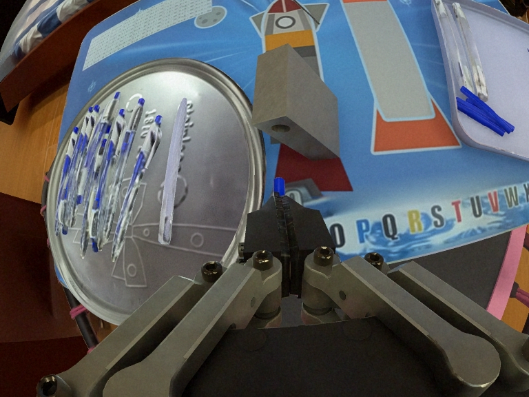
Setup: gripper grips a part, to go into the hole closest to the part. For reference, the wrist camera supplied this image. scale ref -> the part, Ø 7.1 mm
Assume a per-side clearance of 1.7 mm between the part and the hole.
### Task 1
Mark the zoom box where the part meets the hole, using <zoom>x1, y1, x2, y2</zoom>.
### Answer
<zoom>220, 90, 340, 210</zoom>
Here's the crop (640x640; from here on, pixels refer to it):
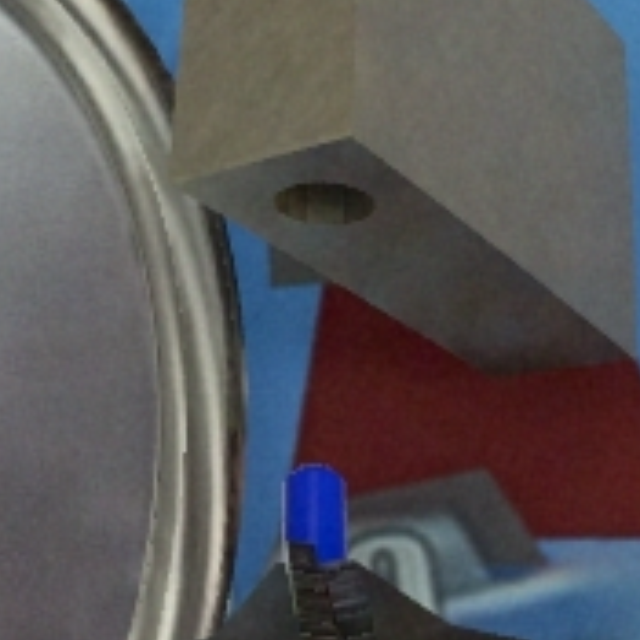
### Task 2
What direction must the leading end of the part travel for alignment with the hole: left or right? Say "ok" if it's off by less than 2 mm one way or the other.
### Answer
ok
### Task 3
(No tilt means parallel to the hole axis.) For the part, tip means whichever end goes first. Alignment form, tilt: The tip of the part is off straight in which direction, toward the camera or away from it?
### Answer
The tip is off straight by 9.9° away from the camera.
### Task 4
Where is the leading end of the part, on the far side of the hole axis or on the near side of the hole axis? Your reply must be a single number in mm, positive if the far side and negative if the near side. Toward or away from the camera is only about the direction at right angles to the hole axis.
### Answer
2.2
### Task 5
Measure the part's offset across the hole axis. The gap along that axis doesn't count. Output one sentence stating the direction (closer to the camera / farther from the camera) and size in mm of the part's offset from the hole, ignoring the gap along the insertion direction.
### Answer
The part is 2.2 mm farther from the camera.
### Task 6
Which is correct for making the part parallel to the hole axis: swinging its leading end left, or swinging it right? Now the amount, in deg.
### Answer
Right, 3.5°
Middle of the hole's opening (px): (324, 204)
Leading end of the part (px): (313, 471)
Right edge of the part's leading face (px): (344, 471)
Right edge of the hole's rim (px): (376, 207)
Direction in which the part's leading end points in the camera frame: [0.01, -0.94, 0.33]
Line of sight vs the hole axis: 65.4°
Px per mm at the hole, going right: 9.7
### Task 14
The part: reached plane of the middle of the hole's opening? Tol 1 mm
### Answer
No
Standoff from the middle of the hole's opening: 27.7 mm
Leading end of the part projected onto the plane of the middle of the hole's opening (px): (325, 213)
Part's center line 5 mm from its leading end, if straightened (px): (311, 521)
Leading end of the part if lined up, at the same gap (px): (312, 466)
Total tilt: 10.4°
